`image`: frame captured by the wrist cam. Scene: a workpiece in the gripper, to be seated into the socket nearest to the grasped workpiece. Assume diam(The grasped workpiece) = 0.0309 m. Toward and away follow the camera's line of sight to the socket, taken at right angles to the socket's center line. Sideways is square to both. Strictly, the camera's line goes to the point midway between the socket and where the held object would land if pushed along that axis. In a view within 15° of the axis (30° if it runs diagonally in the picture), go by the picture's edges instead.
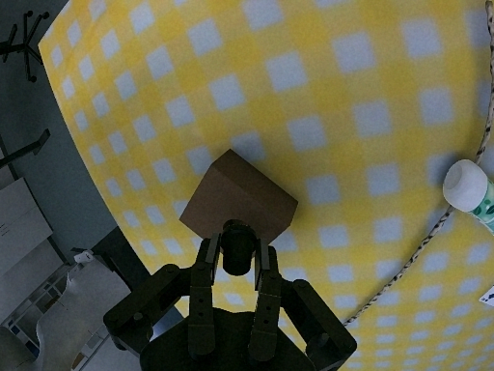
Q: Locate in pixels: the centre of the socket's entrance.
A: (238, 233)

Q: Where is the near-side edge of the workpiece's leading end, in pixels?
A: (246, 224)

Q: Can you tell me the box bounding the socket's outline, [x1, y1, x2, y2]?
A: [222, 219, 255, 246]

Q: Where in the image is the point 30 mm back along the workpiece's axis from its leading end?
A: (236, 265)

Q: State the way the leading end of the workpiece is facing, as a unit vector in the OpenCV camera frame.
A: [0.04, -0.51, 0.86]

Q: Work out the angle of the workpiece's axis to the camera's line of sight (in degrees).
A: 43°

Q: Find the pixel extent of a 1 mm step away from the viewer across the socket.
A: 0.8

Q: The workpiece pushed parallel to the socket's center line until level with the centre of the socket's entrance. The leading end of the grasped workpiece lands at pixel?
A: (247, 224)

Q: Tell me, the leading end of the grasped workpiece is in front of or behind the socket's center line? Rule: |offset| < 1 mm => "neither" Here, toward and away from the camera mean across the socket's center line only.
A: in front

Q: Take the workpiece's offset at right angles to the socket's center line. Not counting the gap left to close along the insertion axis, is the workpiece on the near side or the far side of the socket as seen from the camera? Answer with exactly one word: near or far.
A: near

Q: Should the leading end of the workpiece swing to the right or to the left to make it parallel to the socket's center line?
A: right

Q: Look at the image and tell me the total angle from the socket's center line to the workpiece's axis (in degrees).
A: 19°
